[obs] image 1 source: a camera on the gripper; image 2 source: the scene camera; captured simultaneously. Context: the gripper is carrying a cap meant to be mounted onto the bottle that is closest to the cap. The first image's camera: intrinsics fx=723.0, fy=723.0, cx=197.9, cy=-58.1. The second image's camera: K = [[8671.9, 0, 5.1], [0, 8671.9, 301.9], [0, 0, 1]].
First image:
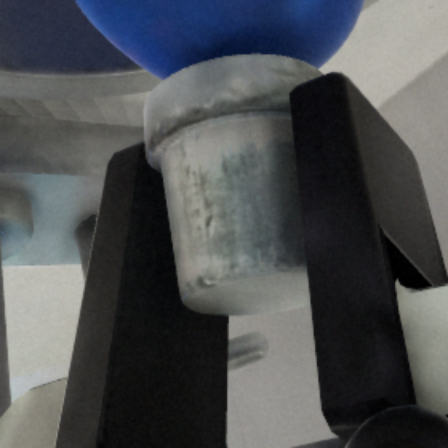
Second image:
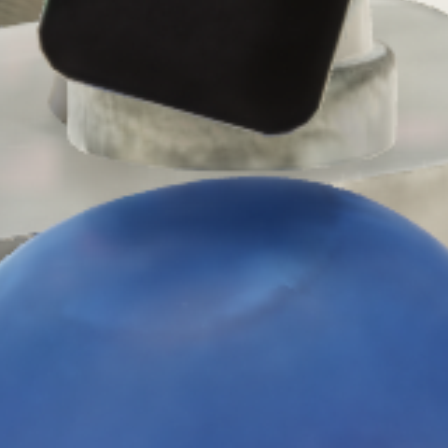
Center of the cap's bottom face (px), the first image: (237, 101)
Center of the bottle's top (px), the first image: (255, 68)
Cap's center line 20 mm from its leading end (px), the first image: (258, 255)
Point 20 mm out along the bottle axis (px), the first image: (305, 209)
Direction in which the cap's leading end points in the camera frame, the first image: [-0.09, -0.76, 0.64]
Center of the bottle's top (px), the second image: (234, 196)
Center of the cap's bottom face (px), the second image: (231, 142)
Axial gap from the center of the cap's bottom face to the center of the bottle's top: 3 mm
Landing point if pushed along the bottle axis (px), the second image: (233, 178)
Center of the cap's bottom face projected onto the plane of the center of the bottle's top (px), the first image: (231, 83)
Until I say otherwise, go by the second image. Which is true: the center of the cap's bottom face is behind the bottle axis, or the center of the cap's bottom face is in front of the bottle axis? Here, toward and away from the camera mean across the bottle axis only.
Behind
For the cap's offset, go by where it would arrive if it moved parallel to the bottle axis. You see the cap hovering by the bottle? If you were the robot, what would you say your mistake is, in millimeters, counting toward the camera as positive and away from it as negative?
-4 mm
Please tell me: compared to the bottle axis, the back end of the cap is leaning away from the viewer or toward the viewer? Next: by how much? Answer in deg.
Away, 9 deg
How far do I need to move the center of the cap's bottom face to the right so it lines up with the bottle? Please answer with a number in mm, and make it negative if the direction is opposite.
0
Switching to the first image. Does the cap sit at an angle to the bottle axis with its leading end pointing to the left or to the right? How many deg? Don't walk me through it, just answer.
Right, 9 deg
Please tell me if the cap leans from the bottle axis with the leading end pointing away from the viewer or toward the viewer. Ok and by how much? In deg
Toward, 1 deg
